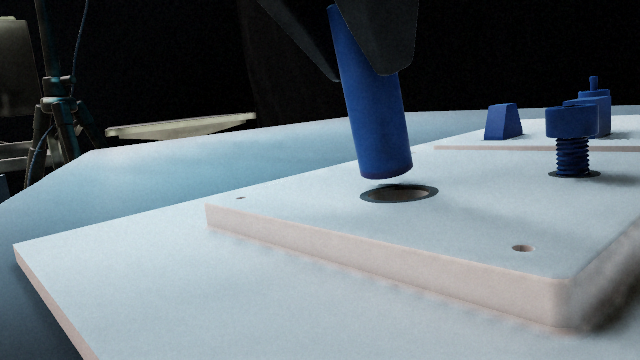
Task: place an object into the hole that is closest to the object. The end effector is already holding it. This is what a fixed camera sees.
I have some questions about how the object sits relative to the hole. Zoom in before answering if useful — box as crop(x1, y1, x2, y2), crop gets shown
crop(250, 0, 500, 250)
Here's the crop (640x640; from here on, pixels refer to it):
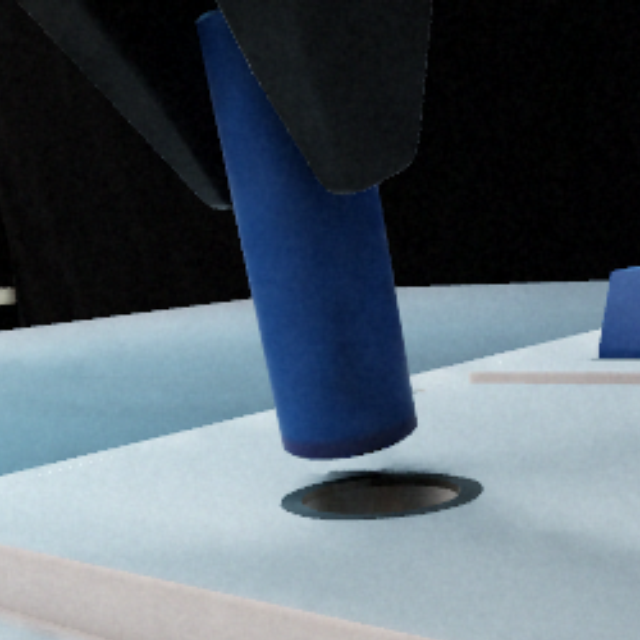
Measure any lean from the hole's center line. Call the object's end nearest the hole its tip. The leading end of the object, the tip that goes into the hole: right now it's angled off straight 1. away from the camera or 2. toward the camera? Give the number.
1
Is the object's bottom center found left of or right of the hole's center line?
Left
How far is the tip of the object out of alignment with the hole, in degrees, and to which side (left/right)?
5 degrees, right
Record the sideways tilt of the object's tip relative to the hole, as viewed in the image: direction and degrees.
Right, 5°
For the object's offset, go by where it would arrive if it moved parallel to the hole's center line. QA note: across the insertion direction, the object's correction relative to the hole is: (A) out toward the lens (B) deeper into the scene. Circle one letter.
A
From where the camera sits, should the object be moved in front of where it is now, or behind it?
in front
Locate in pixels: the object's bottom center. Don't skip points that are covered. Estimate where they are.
(350, 437)
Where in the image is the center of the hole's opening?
(380, 494)
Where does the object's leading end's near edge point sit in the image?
(352, 458)
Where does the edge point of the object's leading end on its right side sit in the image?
(418, 426)
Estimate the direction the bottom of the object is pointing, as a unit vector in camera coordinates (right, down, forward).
[0.22, 0.93, 0.29]
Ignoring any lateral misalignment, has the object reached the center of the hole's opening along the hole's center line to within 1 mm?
No
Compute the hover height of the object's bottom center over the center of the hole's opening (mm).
5 mm
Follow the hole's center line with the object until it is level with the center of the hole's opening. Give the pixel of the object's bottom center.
(353, 475)
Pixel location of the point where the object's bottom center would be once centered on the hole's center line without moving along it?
(376, 453)
